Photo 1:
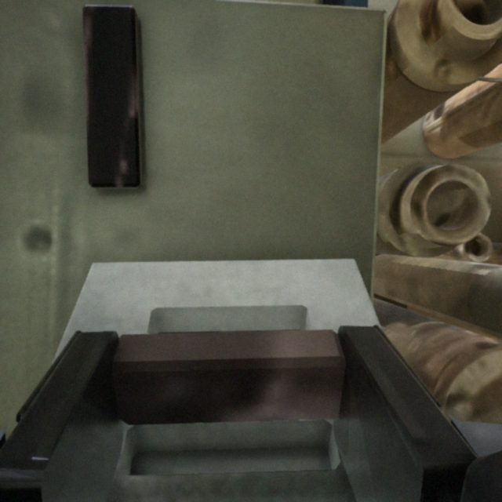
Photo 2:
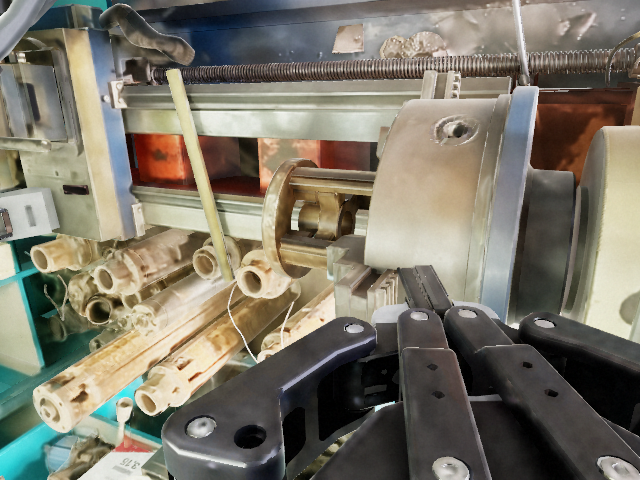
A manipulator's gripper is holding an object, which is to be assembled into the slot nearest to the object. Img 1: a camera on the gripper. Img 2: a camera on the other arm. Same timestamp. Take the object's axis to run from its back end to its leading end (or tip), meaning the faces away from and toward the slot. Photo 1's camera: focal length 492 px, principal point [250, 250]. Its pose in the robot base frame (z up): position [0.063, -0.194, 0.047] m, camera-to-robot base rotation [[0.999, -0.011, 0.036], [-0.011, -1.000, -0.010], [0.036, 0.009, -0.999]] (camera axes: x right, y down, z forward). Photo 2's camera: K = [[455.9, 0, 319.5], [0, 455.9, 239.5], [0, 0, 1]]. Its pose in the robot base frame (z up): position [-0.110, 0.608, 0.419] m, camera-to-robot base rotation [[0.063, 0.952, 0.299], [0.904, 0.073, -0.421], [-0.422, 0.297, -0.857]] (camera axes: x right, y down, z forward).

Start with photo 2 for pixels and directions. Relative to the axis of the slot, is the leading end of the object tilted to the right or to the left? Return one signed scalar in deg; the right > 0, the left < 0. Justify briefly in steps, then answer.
Leading end at [6, 221]
10 mm back along its center line: [7, 222]
If it were straight, that would be at [6, 222]
The difference has a component of 0.4 px to the right
At about 0.7 px/mm, that's 0.4 / 0.7 = 0.6 mm
Its back end leans asin(0.6 / 10) = 3° that way, so its leading end points to the left
Answer: -3
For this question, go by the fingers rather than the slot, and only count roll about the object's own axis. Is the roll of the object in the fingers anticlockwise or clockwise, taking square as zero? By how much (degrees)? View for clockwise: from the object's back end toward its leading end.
0°
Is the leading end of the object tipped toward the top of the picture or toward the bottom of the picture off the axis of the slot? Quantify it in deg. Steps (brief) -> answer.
Leading end at [6, 221]
10 mm back along its center line: [7, 222]
If it were straight, that would be at [6, 222]
The difference has a component of 0.1 px toward the top of the picture
At about 0.57 px/mm, that's 0.1 / 0.57 = 0.2 mm
Its back end leans asin(0.2 / 10) = 1° that way, so its leading end points toward the bottom of the picture
Answer: 1° down
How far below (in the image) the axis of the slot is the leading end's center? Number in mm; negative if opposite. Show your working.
Leading end at [6, 221], slot at [6, 219]
Gap along the axis ≈ 10.7 mm
Pushed straight in, it lands at [6, 220]
Its miss has a component of 0.2 px toward the bottom of the picture
Scale that way ≈ 0.56 px/mm
Offset = 0.2 / 0.56 = 0.4 mm
Answer: +0.4
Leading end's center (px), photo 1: [232, 406]
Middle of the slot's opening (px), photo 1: [230, 446]
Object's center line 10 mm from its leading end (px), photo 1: [231, 364]
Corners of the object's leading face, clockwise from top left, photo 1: [128, 391], [333, 385], [343, 423], [119, 430]
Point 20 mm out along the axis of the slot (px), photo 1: [229, 371]
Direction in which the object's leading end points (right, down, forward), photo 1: [0.00, 0.87, 0.50]
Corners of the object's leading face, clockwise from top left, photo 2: [0, 211], [6, 210], [12, 231], [6, 232]
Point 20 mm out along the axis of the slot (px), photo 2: [6, 222]
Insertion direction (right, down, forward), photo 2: [-0.54, -0.22, 0.81]
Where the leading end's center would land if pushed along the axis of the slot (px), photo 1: [232, 444]
